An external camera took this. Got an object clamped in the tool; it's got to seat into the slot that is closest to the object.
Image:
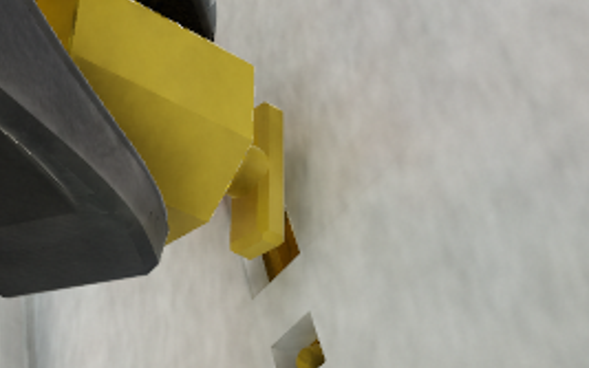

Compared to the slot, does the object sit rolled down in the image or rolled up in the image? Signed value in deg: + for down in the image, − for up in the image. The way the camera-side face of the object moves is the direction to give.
20
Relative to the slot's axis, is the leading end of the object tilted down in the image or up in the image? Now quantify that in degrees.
Up, 1 degree
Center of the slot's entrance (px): (254, 211)
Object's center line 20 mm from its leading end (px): (146, 126)
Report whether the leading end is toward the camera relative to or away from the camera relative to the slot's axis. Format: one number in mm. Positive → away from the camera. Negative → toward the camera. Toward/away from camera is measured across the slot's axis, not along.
-4.7
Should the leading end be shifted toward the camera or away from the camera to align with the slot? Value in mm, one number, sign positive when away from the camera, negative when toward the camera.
4.7
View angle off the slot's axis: 54 degrees
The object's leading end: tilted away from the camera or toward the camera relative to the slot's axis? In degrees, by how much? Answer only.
Toward, 1 degree
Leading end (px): (270, 184)
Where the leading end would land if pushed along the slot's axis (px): (287, 191)
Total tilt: 1 degree
